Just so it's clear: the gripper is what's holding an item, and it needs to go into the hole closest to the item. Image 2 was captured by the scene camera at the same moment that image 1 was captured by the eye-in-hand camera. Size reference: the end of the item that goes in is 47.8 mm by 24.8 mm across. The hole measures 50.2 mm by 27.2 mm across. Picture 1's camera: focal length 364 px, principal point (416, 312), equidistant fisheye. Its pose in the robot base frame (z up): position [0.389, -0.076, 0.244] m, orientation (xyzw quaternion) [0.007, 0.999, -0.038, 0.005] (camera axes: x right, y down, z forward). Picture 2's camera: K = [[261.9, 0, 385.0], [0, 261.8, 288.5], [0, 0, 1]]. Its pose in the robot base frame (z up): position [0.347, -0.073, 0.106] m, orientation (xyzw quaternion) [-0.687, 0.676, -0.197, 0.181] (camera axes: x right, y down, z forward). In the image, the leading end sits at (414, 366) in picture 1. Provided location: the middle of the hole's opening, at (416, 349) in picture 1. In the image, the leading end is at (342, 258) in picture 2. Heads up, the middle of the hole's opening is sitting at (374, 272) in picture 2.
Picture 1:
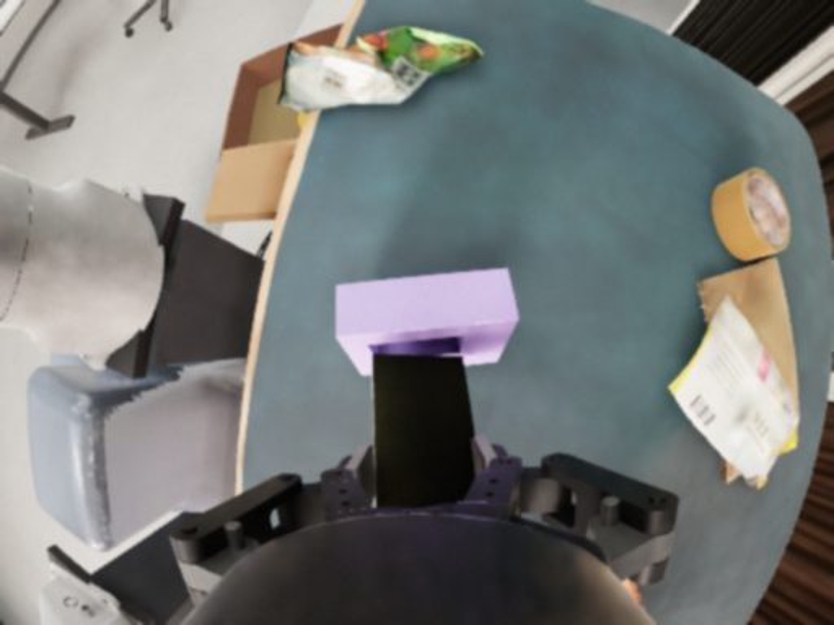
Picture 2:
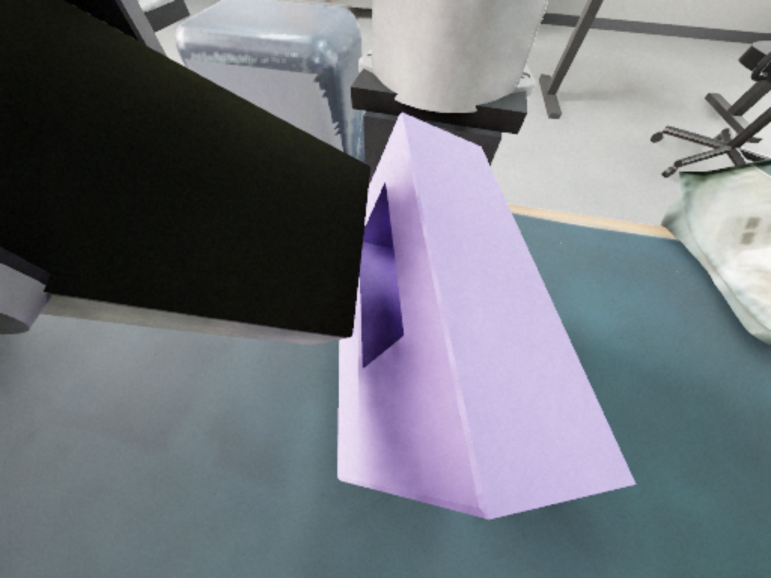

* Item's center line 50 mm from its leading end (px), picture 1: (421, 456)
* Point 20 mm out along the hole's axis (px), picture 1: (420, 384)
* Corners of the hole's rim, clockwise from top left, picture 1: (367, 345), (463, 335), (460, 352), (375, 361)
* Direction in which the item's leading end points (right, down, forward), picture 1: [-0.07, -0.80, 0.59]
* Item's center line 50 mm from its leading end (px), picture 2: (100, 180)
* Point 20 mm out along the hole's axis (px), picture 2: (304, 259)
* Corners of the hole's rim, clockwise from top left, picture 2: (385, 180), (404, 335), (362, 369), (358, 238)
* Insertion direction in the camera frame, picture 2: [0.92, 0.14, 0.37]
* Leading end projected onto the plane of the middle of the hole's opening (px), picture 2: (374, 264)
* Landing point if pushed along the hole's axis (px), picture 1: (413, 349)
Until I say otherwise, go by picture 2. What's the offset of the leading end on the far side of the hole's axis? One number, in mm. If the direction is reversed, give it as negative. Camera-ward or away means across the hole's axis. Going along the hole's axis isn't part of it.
0.7
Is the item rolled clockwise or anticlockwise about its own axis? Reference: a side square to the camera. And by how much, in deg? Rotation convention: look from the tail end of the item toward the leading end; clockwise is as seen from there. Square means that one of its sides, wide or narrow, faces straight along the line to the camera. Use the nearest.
Anticlockwise, 27°
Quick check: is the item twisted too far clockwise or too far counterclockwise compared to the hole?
clockwise
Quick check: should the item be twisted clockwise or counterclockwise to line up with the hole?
counterclockwise
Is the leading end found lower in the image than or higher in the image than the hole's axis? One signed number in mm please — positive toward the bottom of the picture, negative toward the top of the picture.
-2.1
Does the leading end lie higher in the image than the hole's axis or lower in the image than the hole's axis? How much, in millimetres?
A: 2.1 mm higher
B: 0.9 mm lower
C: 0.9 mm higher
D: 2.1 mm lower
A
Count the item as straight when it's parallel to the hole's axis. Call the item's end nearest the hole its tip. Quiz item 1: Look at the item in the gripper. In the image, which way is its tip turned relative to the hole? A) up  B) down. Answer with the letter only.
B
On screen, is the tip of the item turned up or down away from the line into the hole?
down
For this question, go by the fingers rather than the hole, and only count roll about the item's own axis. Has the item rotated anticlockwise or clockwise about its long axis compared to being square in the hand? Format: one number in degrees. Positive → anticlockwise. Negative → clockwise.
-14
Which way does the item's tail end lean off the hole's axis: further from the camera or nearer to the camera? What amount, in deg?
Nearer, 8°
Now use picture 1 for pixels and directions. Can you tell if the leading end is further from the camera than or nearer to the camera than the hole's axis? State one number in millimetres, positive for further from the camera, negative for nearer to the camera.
-0.7
